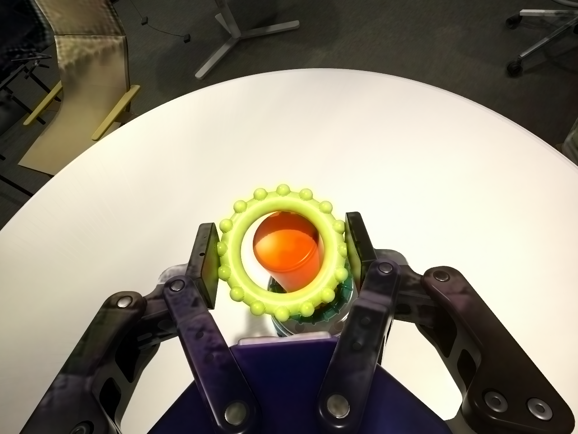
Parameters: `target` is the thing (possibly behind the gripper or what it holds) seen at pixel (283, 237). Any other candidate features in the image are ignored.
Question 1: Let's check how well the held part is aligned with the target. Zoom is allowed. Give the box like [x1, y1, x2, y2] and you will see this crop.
[170, 170, 360, 360]
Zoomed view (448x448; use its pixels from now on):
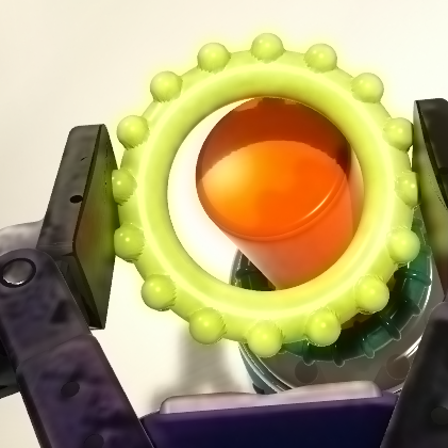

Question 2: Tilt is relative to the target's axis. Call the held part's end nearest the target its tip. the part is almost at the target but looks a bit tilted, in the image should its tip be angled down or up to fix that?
its tip should be angled down.

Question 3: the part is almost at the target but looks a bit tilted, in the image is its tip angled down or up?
its tip is angled up.

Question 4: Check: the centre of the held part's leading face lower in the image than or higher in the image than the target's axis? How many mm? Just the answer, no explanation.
lower, 16.4 mm

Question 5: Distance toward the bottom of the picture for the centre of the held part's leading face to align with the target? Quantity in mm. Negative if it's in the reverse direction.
-16.4

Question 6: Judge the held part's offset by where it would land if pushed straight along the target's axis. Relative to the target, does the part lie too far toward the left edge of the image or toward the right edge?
It lies too far toward the right edge.

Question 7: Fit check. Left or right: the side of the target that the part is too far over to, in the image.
Right

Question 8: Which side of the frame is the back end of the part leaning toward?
Right

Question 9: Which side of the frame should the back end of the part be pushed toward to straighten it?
Left

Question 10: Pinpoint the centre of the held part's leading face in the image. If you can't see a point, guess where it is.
(266, 196)

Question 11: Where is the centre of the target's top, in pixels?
(267, 158)

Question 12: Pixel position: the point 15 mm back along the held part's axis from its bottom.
(265, 185)

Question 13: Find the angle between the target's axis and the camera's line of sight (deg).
32 deg

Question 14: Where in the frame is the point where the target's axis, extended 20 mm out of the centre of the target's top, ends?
(242, 119)

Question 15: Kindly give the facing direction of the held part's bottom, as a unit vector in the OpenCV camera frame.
[0.01, 0.24, 0.97]

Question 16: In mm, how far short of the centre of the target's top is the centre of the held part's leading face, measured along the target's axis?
13.2 mm

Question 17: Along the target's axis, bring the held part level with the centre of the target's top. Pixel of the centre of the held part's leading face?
(283, 219)

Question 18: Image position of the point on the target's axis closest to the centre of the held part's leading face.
(251, 133)
